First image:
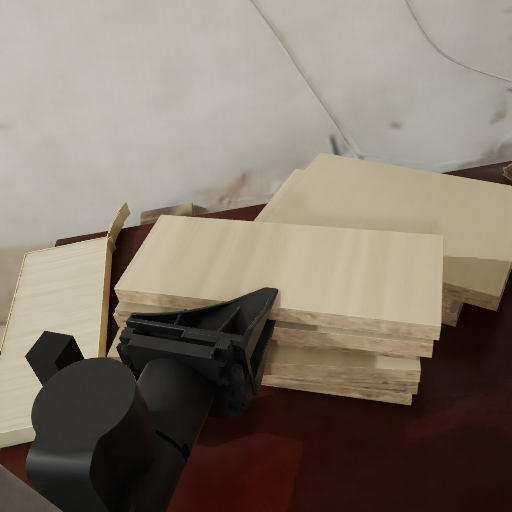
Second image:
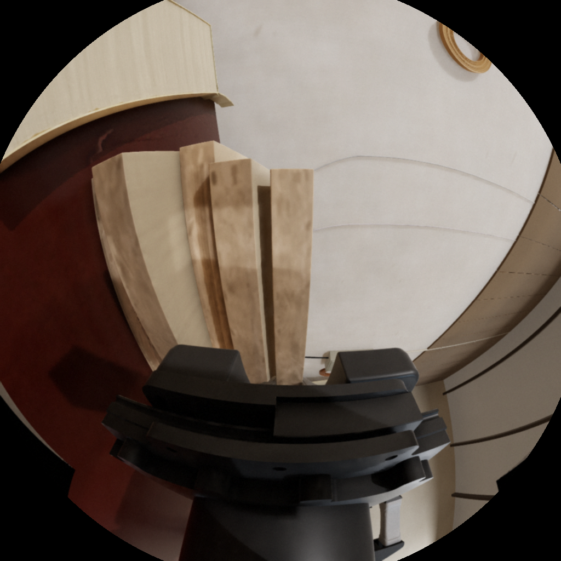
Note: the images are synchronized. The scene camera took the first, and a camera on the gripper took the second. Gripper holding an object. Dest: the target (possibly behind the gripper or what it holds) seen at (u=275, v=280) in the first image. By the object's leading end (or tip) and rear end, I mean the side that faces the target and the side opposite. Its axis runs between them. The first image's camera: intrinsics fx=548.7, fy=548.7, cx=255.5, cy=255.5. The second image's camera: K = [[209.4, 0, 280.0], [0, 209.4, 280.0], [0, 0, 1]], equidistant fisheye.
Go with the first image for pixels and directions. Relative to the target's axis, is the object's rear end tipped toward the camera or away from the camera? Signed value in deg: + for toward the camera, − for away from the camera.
0
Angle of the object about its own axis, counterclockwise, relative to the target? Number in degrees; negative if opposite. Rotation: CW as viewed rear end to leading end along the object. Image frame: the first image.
-1
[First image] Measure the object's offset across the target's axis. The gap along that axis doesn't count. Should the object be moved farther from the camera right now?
No
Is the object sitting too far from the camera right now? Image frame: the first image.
Yes
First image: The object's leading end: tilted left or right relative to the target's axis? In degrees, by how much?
1° left
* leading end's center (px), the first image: (280, 275)
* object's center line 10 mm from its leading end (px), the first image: (279, 267)
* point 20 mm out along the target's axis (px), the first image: (273, 264)
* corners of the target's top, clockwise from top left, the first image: (159, 234), (436, 252), (434, 344), (113, 310)
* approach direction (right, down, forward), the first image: [0.13, 0.75, 0.65]
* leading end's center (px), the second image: (281, 348)
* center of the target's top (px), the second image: (276, 347)
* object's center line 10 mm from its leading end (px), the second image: (292, 348)
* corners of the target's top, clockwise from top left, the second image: (251, 156), (276, 174), (282, 387), (277, 456)
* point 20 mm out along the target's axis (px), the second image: (299, 348)
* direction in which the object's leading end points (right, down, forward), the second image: [-1.00, -0.02, 0.06]
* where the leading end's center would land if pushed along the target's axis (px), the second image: (276, 348)
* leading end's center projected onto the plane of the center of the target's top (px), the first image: (281, 278)
